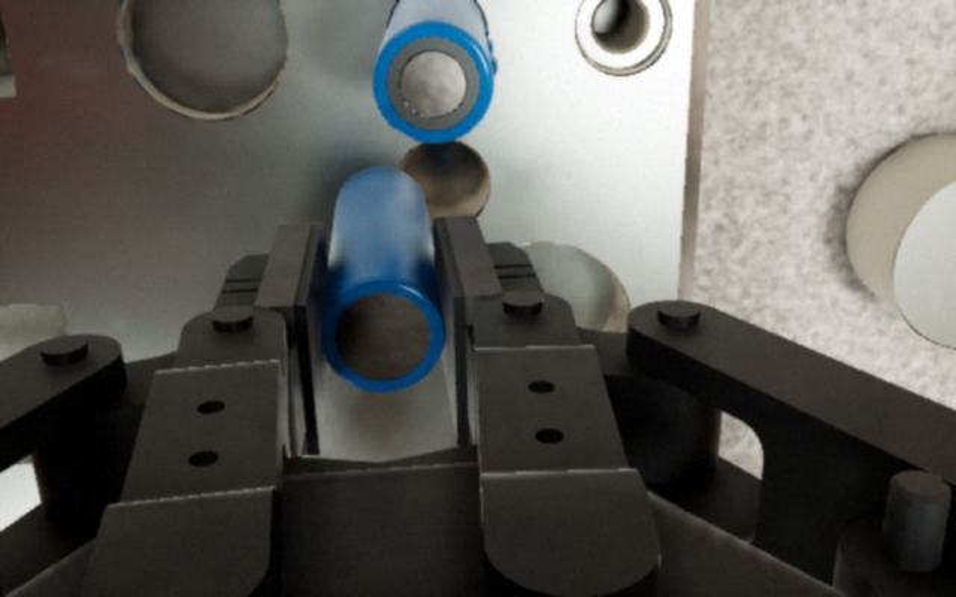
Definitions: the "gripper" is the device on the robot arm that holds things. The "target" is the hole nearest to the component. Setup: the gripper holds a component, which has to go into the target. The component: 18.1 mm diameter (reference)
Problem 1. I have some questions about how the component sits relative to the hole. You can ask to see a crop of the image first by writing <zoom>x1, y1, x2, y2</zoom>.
<zoom>210, 110, 550, 450</zoom>
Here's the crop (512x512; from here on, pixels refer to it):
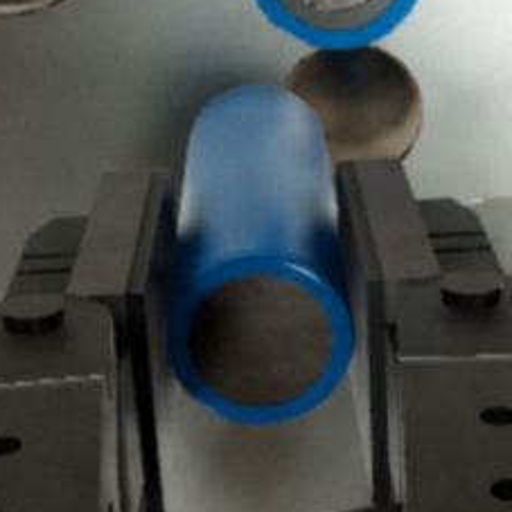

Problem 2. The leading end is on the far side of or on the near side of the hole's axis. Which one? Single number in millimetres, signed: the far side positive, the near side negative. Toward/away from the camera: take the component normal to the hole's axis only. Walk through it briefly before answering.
Leading end at x=257, y=148, hole at x=350, y=112
Gap along the axis ≈ 2.0 mm
Pushed straight in, it lands at x=258, y=144
Its miss has a component of 41.1 px to the far side
Scale that way ≈ 7.14 px/mm
Offset = 41.1 / 7.14 = 5.8 mm
=> 5.8

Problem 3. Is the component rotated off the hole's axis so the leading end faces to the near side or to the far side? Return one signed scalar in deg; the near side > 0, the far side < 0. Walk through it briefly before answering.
Leading end at x=257, y=148
50 mm back along its center line: x=259, y=289
If it were straight, that would be at x=230, y=297
The difference has a component of 10.2 px to the near side
At about 8.84 px/mm, that's 10.2 / 8.84 = 1.2 mm
Its rear end leans asin(1.2 / 50) = 1° that way, so its leading end points to the far side
=> -1

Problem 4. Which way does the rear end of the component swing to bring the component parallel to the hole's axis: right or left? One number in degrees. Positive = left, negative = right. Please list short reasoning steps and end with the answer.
Leading end at x=257, y=148
50 mm back along its center line: x=259, y=289
If it were straight, that would be at x=230, y=297
The difference has a component of 27.5 px right
At about 9.72 px/mm, that's 27.5 / 9.72 = 2.8 mm
Its rear end leans asin(2.8 / 50) = 3° that way, so its leading end points left
=> 3
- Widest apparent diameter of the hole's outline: 139 px
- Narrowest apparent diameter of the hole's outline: 131 px
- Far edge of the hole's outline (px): x=343, y=177
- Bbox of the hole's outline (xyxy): [282, 45, 419, 176]
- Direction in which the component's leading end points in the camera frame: [-0.09, -0.37, 0.92]
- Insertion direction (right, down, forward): [-0.03, -0.39, 0.92]
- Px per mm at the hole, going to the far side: 7.2
